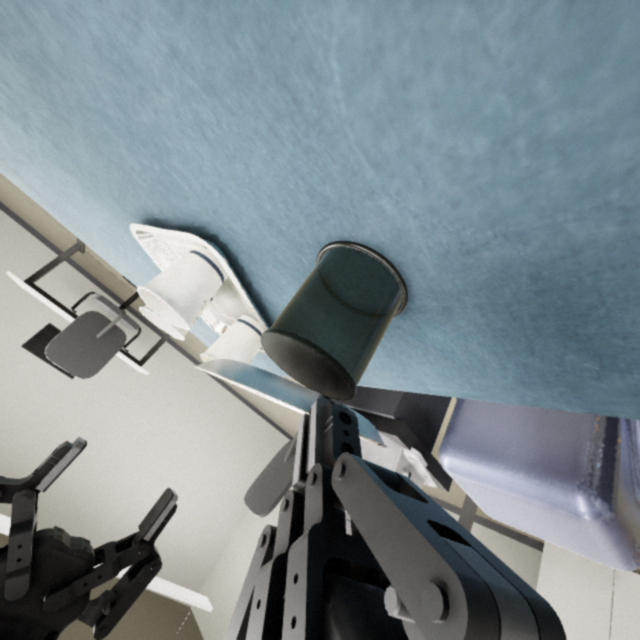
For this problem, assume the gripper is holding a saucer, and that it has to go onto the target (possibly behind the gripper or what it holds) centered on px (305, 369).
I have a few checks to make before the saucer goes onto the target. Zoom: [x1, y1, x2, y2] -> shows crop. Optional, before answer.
[200, 260, 420, 480]
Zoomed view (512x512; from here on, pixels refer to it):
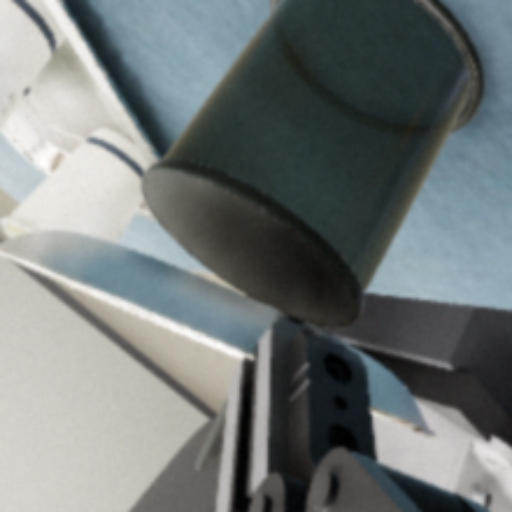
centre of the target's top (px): (245, 253)
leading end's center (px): (225, 300)
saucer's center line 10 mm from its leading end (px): (212, 331)
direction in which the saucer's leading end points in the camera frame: [0.38, -0.88, 0.29]
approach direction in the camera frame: [0.51, -0.73, 0.45]
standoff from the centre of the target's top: 19 mm
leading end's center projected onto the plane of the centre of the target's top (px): (257, 251)

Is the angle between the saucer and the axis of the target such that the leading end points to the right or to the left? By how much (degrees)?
left, 10 degrees

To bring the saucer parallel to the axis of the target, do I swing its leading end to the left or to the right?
right

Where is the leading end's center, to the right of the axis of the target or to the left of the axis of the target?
right

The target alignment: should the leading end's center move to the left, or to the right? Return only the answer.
left

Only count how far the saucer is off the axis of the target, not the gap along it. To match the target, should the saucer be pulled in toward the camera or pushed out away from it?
Pushed out

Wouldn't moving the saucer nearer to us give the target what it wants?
No

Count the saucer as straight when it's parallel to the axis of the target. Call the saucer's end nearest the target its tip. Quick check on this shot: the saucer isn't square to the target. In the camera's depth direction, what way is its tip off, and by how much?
Toward the camera, 10°

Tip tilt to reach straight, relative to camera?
10° away from the camera.
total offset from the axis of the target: 9 mm
